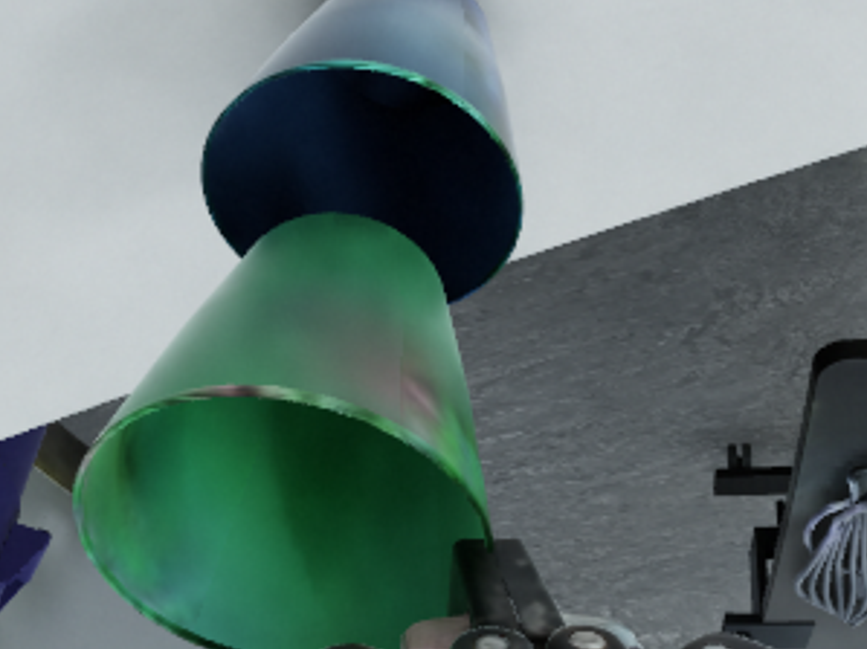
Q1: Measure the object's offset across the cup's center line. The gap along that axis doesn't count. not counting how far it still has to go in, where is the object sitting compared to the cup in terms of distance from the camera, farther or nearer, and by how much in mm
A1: farther, 20 mm

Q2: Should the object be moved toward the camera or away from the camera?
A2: toward the camera

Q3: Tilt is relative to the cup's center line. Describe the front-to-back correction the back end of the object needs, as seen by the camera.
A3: Leaning away from the camera

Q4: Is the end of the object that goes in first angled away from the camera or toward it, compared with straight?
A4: away
